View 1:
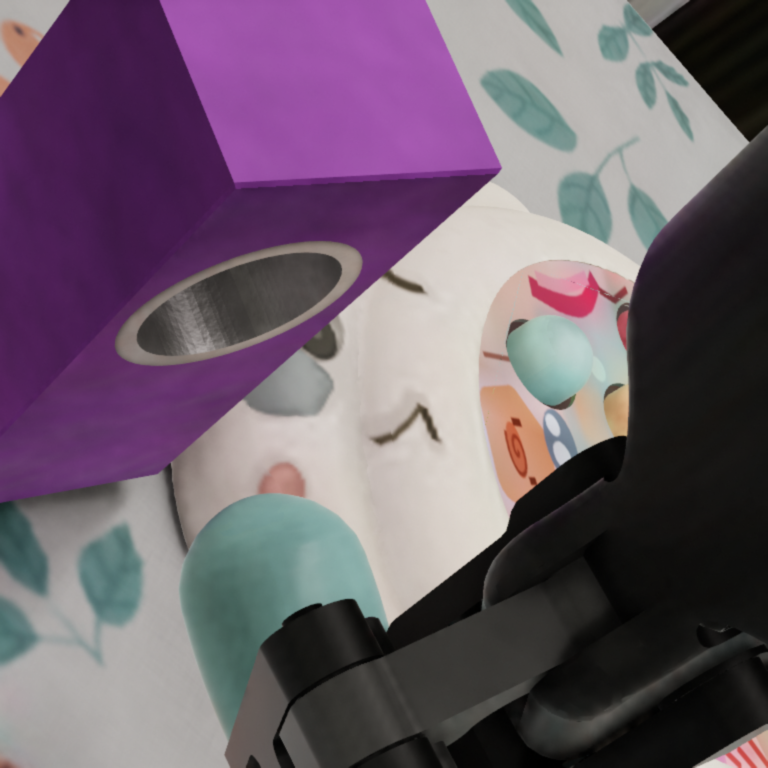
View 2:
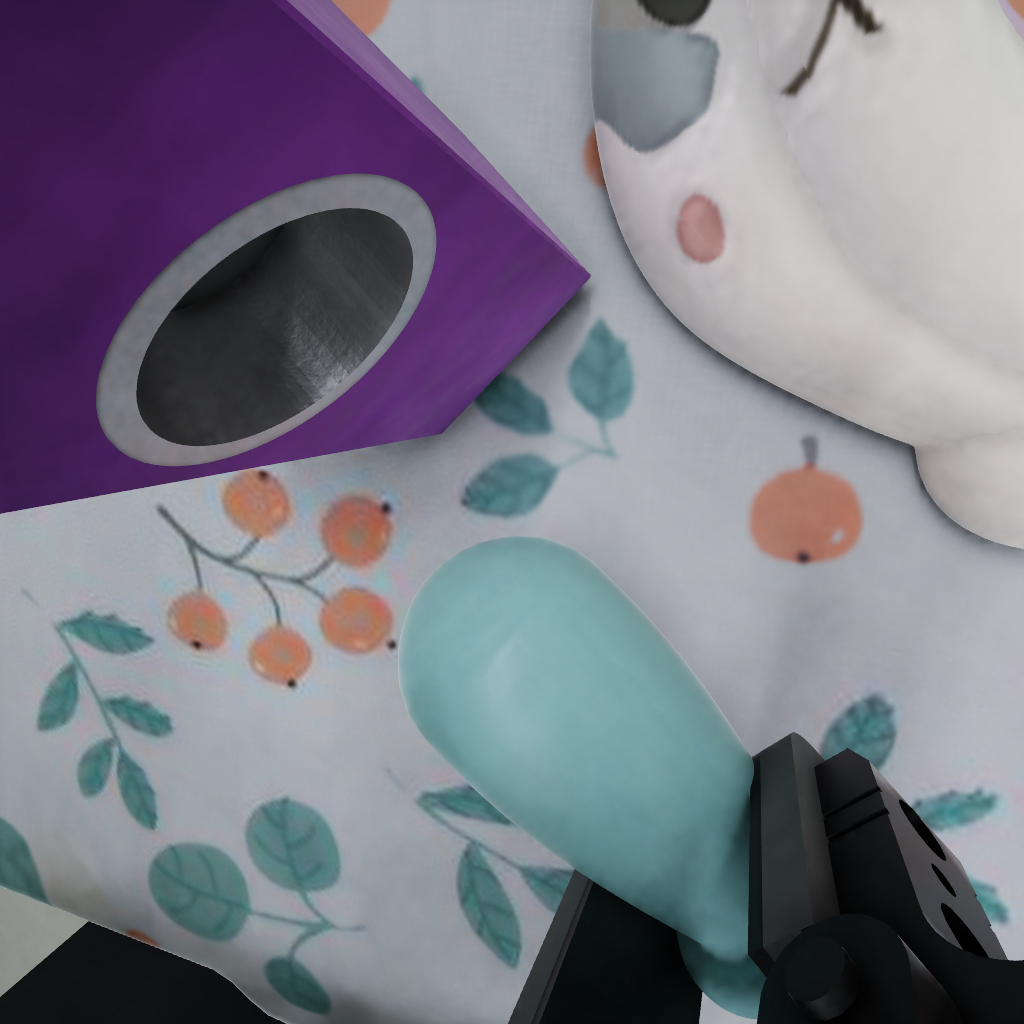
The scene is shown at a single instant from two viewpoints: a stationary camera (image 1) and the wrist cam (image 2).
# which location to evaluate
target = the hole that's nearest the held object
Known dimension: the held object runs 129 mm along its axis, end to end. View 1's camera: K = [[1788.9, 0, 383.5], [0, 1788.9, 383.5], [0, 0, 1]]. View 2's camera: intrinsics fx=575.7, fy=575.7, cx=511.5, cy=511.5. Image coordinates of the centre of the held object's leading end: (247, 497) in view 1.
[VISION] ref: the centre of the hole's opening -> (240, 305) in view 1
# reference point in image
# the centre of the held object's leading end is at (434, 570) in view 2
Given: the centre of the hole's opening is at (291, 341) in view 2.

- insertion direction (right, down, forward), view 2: [-0.65, -0.76, 0.06]
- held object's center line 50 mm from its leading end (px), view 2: (681, 817)
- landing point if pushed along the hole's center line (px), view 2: (284, 393)
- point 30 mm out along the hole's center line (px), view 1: (302, 459)

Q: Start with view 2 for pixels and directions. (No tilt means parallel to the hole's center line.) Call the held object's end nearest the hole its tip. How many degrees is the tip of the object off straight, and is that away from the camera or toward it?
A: 5.8°, toward the camera

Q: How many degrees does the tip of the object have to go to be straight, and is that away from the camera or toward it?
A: 5.8°, away from the camera

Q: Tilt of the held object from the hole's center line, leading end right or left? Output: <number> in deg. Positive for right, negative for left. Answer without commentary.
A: -4.6

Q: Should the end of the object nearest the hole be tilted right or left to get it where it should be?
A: right
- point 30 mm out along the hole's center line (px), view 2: (445, 521)
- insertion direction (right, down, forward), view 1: [-0.37, -0.89, 0.27]
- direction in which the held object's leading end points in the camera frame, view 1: [-0.31, -0.94, 0.16]

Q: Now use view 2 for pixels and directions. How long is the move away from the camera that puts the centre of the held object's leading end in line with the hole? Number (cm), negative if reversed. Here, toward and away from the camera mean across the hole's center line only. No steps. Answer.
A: -1.00
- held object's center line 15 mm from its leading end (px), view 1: (274, 582)
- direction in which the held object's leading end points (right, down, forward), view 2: [-0.70, -0.71, -0.05]
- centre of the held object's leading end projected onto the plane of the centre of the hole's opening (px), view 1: (180, 327)

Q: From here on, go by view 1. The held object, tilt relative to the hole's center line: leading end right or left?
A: right

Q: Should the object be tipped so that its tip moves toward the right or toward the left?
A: Its tip should move toward the left.

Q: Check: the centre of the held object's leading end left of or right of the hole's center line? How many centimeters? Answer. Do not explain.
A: left, 1.12 cm

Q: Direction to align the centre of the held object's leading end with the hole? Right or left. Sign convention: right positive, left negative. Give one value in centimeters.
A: 1.12
